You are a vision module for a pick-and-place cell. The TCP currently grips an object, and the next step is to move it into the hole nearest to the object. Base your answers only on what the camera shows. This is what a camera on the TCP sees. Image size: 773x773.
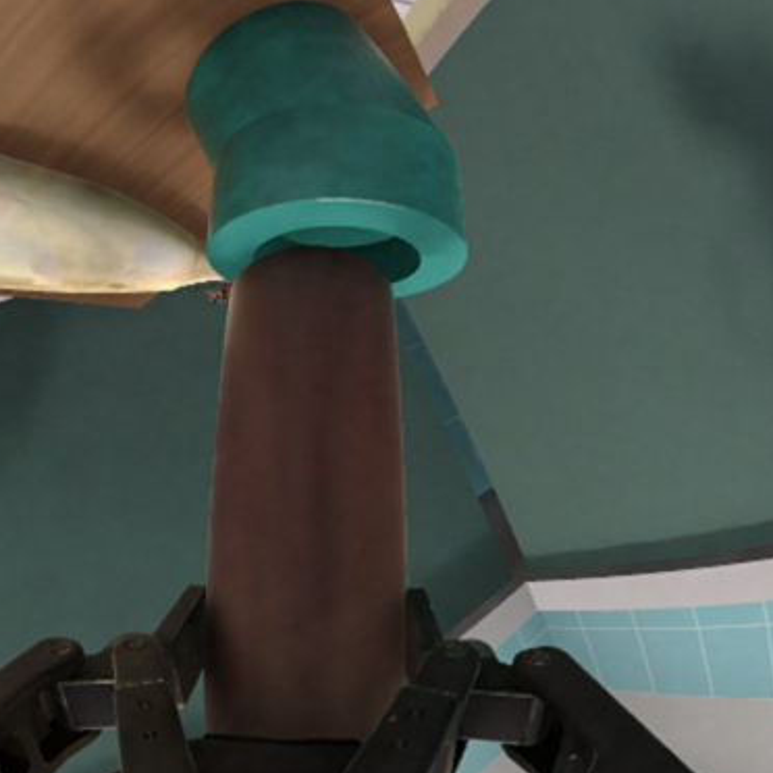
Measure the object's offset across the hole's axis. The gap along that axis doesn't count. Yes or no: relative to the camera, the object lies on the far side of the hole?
Yes
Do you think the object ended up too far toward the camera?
No
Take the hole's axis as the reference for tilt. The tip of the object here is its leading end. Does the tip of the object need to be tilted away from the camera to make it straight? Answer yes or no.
no
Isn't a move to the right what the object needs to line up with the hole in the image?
Yes
